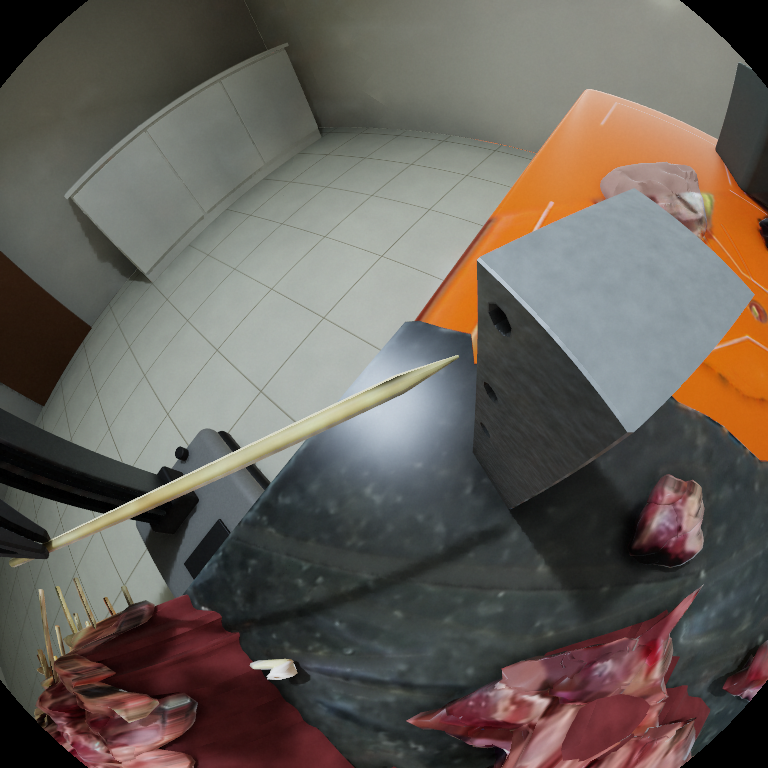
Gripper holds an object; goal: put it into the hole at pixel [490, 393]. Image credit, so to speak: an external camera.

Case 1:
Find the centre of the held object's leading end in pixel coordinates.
[458, 356]
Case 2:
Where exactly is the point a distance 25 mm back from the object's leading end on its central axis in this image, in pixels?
[366, 400]
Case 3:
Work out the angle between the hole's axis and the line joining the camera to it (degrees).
74°
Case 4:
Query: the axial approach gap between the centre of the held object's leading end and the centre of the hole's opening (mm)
1.0 mm
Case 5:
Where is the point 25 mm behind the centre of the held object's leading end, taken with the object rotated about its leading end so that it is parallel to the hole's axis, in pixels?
[370, 407]
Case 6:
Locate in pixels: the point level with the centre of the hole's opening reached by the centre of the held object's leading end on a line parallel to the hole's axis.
[462, 354]
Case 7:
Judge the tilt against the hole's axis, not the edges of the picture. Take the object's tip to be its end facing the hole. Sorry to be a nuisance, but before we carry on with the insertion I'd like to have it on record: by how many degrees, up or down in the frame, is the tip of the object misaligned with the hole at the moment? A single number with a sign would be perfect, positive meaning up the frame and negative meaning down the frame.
-4°
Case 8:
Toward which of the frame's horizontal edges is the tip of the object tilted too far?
Toward the bottom edge
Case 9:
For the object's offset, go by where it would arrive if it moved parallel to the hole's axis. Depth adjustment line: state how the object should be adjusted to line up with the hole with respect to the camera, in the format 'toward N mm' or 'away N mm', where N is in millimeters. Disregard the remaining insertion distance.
toward 4.6 mm
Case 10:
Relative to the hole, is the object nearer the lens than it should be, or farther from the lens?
Farther
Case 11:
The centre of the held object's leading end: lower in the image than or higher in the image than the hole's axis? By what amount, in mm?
higher, 11.6 mm
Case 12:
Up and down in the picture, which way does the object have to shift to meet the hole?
Down
